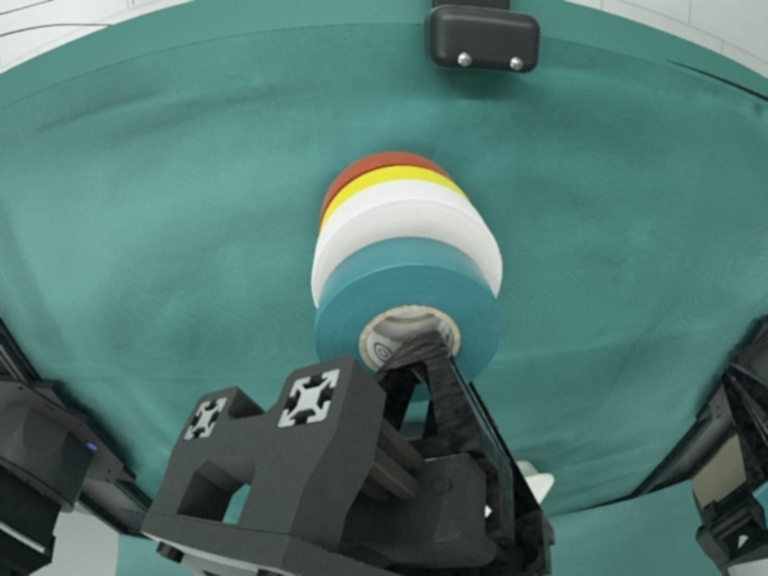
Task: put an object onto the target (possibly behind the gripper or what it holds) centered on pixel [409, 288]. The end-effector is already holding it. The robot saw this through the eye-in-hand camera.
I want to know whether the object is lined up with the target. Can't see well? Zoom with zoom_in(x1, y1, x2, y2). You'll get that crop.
zoom_in(230, 90, 600, 460)
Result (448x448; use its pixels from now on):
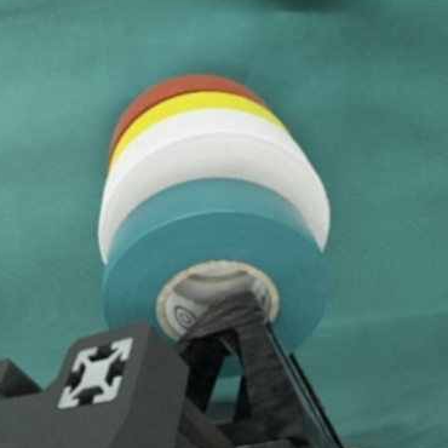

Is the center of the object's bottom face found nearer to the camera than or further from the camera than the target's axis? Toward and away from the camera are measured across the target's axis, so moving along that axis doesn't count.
Further

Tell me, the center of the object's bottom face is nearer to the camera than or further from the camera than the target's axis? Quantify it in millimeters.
Further, 9.5 mm

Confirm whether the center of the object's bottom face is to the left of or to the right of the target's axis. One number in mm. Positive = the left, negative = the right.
+3.3

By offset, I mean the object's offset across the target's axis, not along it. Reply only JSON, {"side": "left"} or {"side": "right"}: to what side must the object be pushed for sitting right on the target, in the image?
{"side": "right"}

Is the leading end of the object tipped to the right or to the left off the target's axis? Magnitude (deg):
Right, 1°

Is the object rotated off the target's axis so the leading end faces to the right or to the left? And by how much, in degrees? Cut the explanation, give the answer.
Right, 1°

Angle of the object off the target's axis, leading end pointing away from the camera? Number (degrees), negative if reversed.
+1

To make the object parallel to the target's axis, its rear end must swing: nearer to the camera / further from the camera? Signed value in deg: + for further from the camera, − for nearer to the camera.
+1

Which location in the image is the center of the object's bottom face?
(212, 270)

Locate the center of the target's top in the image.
(217, 240)

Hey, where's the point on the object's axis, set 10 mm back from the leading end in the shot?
(215, 290)

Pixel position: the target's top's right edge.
(331, 218)

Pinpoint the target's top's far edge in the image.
(231, 320)

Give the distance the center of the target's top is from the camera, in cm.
15.4 cm

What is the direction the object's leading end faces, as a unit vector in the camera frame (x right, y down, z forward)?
[-0.04, -0.58, 0.81]

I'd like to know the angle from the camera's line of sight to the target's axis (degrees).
37°

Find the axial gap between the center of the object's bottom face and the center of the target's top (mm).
3.3 mm

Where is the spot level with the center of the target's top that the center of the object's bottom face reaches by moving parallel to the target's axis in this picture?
(211, 264)

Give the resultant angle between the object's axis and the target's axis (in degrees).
2°
